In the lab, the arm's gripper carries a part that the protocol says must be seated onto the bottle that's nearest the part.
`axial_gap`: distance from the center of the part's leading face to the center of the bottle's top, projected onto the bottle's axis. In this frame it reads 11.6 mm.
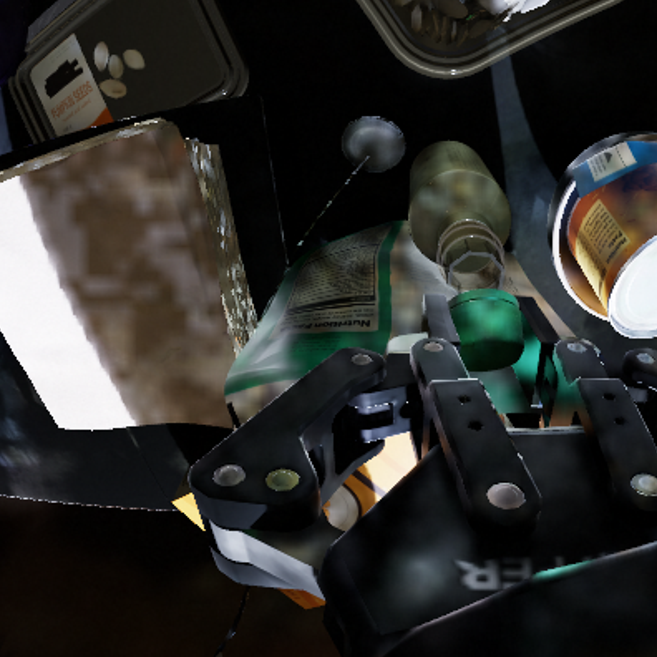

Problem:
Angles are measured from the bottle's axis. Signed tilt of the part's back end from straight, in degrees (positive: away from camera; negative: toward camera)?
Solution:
+31°

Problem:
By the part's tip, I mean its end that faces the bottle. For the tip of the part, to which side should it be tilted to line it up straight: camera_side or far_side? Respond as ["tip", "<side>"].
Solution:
["tip", "far_side"]

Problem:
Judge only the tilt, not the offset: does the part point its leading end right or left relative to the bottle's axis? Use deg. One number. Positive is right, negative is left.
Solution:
7

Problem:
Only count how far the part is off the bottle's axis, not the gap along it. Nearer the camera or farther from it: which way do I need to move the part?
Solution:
Nearer the camera.

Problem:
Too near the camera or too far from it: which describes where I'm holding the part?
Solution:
Too far from it.

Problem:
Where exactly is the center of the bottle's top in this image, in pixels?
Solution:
(476, 278)

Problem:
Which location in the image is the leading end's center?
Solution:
(480, 308)

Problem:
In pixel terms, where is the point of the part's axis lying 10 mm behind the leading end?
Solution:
(483, 335)

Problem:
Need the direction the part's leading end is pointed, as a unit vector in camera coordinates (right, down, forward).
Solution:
[0.00, -0.88, 0.48]

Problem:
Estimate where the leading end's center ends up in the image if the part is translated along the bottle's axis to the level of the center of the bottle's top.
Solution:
(477, 293)

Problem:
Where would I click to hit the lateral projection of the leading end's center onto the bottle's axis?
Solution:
(479, 293)
